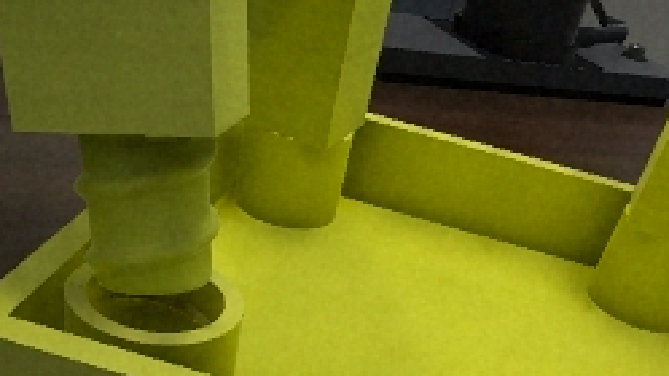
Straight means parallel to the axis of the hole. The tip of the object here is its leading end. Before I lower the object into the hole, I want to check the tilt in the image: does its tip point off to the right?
Yes
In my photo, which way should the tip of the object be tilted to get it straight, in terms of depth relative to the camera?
Away from the camera
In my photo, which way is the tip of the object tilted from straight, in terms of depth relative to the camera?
Toward the camera
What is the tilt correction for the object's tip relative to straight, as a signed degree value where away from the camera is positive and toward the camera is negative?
+12°
